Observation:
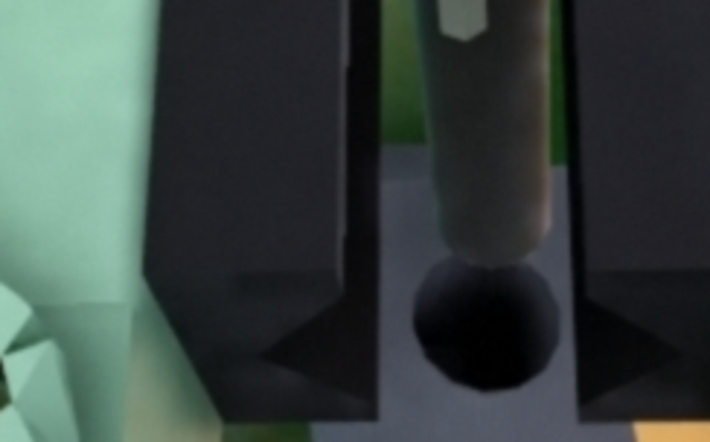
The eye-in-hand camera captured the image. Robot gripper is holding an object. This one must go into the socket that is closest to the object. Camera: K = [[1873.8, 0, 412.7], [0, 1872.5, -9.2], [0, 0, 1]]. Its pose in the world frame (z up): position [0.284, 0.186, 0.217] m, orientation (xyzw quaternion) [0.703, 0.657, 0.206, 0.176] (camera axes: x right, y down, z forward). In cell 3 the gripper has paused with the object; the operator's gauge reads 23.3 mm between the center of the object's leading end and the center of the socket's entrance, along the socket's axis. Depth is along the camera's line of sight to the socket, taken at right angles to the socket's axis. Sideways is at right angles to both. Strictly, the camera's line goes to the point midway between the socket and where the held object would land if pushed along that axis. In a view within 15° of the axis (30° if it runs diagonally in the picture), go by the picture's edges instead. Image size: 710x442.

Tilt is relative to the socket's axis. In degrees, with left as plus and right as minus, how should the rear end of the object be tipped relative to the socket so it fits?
-13°

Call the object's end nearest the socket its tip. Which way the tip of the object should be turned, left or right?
It should be turned to the left.
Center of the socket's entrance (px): (487, 318)
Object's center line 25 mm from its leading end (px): (484, 62)

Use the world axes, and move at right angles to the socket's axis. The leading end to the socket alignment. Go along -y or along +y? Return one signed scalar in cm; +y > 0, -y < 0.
0.34
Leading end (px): (493, 223)

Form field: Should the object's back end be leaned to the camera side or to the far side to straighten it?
The back end should be leaned 2° to the camera side.

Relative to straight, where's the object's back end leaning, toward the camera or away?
It's leaning away from the camera.

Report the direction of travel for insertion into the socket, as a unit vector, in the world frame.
[0.87, -0.16, -0.47]

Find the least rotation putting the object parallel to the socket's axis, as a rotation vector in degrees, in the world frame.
[-4, 8, -10]
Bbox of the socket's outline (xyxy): [412, 248, 560, 391]
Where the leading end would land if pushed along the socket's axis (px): (453, 316)
